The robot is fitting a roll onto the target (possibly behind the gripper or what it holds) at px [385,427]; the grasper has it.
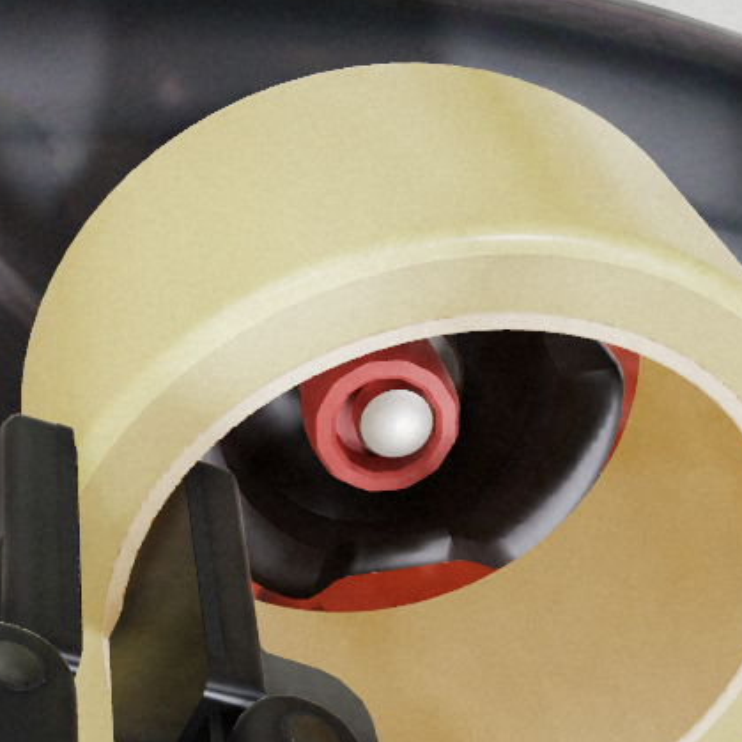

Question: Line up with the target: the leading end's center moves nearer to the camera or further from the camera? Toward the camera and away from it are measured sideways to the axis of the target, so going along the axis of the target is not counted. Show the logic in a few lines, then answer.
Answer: Leading end at x=376, y=402, target at x=385, y=427
Gap along the axis ≈ 13.2 mm
Pushed straight on, it lands at x=364, y=368
Its miss has a component of 62.5 px nearer to the camera
Scale that way ≈ 6.1 px/mm
Offset = 62.5 / 6.1 = 10.2 mm
Answer: further

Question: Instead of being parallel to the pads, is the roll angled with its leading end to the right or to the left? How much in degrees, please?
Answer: 0°

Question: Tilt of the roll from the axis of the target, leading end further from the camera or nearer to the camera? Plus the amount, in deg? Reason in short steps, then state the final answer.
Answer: If it were straight, the roll would be seen about 24° from end-on
It's seen about 34° from end-on
Its back end leans 34 - 24 = 10° further from the camera, so its leading end points nearer to the camera
Answer: nearer, 10°
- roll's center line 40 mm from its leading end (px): x=438, y=577
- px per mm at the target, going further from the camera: 6.0
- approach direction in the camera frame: [-0.10, -0.45, 0.89]
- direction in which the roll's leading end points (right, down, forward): [-0.15, -0.59, 0.80]
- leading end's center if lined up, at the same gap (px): x=398, y=463
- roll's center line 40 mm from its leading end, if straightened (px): x=423, y=531
